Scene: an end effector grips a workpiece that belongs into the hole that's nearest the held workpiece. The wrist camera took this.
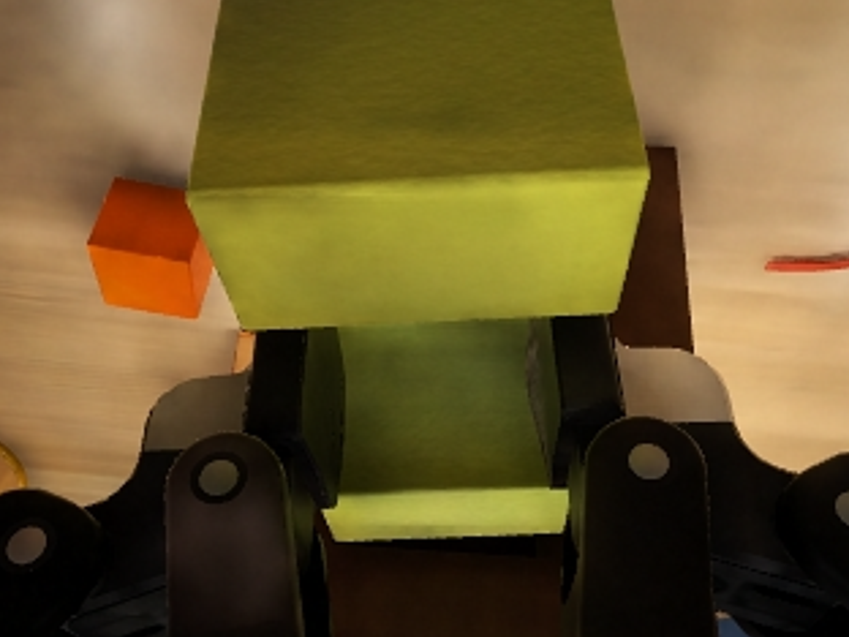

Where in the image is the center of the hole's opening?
[446, 452]

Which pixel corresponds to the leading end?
[445, 437]

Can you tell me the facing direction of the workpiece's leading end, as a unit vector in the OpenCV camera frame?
[0.06, 0.49, 0.87]

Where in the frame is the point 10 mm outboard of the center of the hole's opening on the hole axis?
[444, 426]

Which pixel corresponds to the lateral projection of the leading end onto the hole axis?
[444, 427]

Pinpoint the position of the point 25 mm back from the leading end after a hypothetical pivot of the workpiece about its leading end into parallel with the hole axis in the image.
[439, 356]

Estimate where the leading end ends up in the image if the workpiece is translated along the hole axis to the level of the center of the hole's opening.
[447, 462]

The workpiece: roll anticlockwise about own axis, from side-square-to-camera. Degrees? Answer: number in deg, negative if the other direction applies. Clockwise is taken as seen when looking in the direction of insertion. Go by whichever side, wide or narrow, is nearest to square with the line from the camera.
-3

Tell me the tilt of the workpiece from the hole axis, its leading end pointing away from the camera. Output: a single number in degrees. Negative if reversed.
0

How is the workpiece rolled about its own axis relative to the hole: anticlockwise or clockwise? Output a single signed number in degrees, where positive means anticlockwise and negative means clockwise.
6

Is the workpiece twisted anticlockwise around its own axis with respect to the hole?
yes

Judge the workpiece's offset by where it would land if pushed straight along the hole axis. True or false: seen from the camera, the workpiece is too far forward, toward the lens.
True

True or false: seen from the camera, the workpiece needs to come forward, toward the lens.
False

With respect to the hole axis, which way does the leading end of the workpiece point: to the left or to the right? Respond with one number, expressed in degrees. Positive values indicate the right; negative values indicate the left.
0
